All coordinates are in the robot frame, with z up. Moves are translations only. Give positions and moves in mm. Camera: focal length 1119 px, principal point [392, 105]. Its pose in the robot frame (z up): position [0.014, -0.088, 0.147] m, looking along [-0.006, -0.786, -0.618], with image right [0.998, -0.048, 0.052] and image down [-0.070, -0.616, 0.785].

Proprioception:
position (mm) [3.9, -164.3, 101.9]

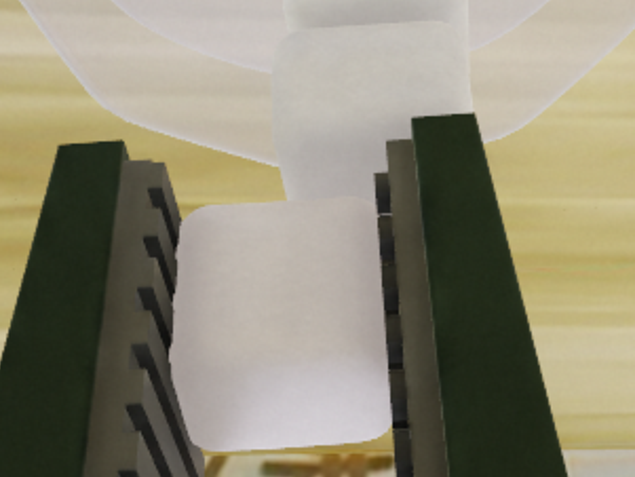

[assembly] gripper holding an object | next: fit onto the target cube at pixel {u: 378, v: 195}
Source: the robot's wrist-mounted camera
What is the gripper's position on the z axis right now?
101.9
